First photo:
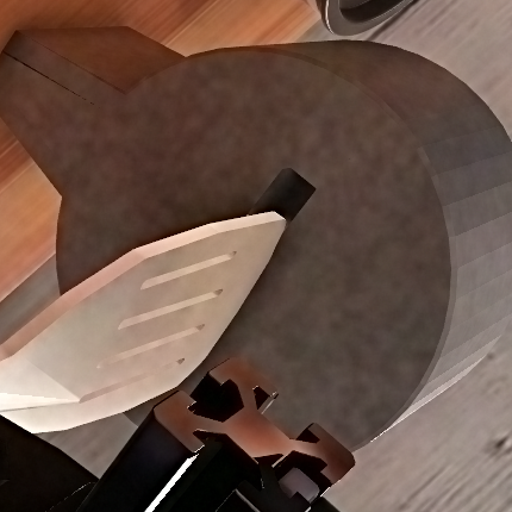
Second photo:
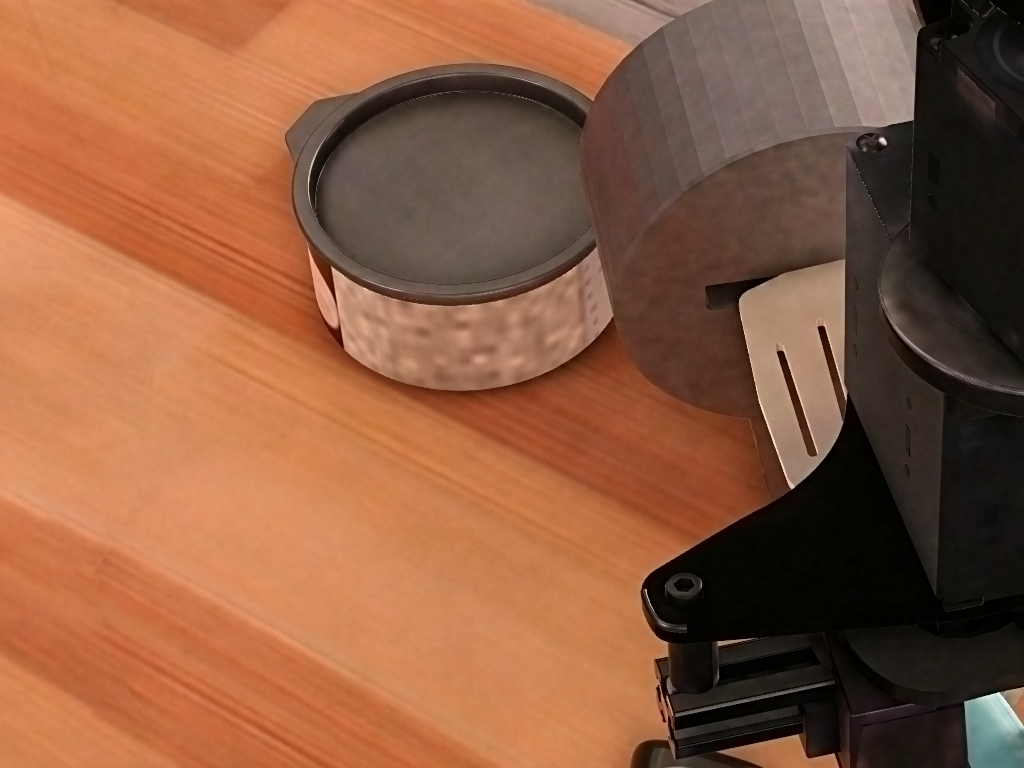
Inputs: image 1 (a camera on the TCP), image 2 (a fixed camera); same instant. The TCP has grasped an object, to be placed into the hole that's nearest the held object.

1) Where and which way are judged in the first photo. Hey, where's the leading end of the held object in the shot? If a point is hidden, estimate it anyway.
(239, 297)

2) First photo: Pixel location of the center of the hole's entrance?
(229, 270)

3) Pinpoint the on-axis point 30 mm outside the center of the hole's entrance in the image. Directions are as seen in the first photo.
(132, 304)

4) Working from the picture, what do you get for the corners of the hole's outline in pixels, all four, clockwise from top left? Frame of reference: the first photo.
(285, 162), (316, 188), (179, 365), (153, 340)

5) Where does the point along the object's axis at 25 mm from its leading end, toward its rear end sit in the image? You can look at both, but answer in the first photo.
(157, 324)

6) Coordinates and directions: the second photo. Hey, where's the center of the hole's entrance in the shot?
(816, 283)

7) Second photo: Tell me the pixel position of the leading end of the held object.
(830, 265)

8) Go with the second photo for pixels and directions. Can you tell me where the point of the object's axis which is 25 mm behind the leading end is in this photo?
(863, 374)

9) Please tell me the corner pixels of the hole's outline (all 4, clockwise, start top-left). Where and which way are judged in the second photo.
(705, 286), (928, 253), (926, 280), (705, 312)

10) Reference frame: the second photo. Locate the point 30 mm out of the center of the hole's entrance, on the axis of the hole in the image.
(855, 410)

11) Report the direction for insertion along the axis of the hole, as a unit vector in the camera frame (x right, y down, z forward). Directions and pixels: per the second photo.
[-0.14, -0.73, 0.67]

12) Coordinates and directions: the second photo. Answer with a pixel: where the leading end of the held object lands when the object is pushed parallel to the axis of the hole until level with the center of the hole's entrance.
(829, 263)

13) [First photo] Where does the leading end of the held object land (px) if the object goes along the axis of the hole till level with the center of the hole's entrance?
(241, 296)

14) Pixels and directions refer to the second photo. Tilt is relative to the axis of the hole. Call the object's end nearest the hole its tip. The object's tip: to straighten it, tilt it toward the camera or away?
Away, by 1.9°.

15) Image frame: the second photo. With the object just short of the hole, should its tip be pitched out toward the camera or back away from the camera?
Back away from the camera

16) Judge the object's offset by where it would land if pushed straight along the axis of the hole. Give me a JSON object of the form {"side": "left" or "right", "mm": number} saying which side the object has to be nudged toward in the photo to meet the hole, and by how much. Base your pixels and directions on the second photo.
{"side": "left", "mm": 3.1}

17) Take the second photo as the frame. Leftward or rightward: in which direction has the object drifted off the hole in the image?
Rightward

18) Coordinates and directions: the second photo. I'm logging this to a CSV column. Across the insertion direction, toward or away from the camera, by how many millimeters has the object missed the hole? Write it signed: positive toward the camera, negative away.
3.7

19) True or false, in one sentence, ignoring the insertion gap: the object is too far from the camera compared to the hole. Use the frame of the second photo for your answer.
False, it is not too far from the camera.

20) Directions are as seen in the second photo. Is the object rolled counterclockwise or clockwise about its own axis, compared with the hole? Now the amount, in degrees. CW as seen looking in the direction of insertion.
5.7 degrees counterclockwise

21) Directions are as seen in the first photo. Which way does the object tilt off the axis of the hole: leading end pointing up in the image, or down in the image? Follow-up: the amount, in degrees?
1.6 degrees down

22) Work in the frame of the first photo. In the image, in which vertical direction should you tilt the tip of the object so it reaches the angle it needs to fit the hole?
Up
